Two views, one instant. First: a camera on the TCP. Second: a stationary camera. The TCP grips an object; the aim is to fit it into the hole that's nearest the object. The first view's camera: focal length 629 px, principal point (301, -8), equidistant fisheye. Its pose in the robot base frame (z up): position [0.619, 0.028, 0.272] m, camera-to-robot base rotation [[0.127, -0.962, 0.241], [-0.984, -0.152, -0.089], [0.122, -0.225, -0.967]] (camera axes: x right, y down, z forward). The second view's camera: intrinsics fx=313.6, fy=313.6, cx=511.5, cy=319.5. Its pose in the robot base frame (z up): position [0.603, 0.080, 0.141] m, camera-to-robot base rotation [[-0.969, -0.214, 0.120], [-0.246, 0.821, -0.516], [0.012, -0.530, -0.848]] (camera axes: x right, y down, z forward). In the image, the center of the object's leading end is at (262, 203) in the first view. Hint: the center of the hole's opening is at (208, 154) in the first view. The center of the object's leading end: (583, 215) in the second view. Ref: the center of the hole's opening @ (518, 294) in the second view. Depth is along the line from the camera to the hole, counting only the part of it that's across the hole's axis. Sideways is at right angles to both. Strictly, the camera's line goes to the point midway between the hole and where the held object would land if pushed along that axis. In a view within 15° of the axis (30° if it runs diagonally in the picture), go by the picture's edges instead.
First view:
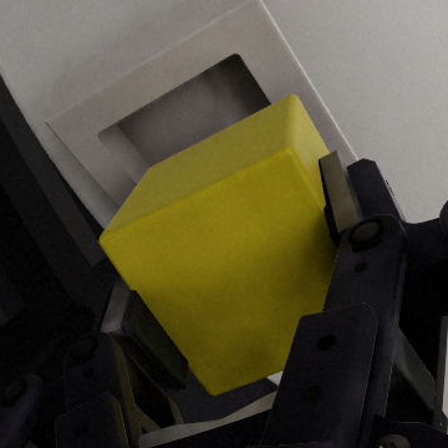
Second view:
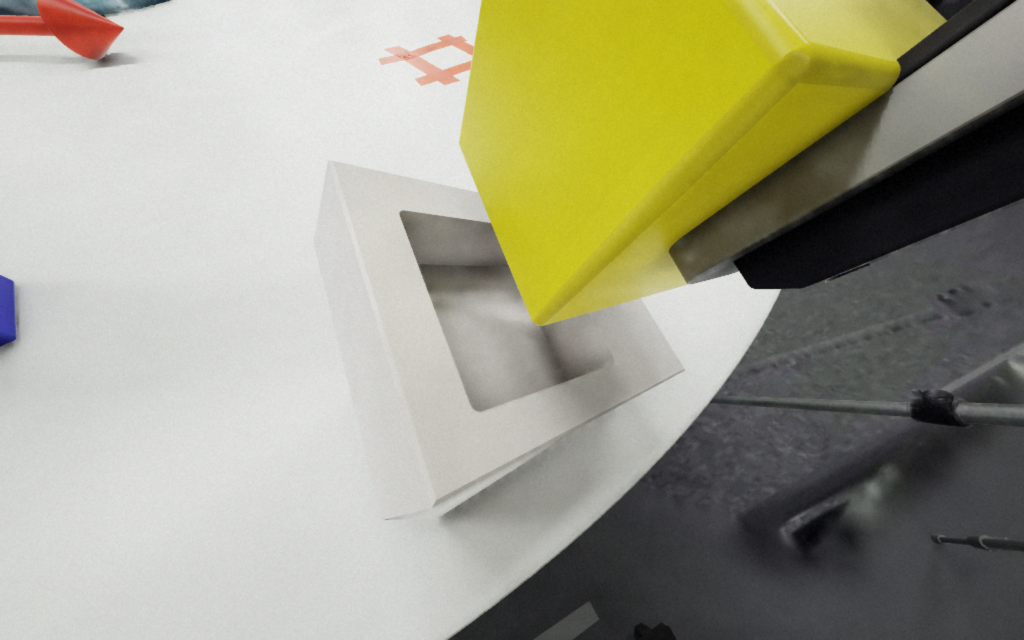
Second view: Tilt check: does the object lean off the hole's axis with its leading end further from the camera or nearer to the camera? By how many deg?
20 deg further
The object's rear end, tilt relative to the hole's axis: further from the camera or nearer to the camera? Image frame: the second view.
Nearer
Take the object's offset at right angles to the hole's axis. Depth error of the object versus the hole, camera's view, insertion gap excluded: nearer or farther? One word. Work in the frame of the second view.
farther
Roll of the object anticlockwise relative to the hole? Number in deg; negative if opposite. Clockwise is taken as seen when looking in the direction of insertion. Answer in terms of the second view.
-1
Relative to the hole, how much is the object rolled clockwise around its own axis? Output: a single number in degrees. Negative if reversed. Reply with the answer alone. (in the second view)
1
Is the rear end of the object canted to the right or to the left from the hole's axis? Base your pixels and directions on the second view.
Left
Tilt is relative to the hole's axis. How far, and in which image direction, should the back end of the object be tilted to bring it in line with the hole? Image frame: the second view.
7° to the right
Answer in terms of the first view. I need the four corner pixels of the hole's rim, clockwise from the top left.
(94, 134), (237, 51), (315, 168), (185, 239)
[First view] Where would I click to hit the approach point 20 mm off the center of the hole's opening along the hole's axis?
(216, 192)
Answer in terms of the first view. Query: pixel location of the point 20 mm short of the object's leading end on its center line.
(257, 232)
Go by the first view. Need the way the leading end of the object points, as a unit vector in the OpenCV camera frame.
[0.00, -0.06, 1.00]
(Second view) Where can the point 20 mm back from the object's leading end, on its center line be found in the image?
(633, 146)
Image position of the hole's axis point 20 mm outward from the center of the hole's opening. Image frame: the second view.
(569, 244)
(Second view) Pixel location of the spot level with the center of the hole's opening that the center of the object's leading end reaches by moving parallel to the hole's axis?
(532, 267)
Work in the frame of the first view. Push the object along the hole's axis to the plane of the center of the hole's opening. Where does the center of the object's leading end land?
(250, 163)
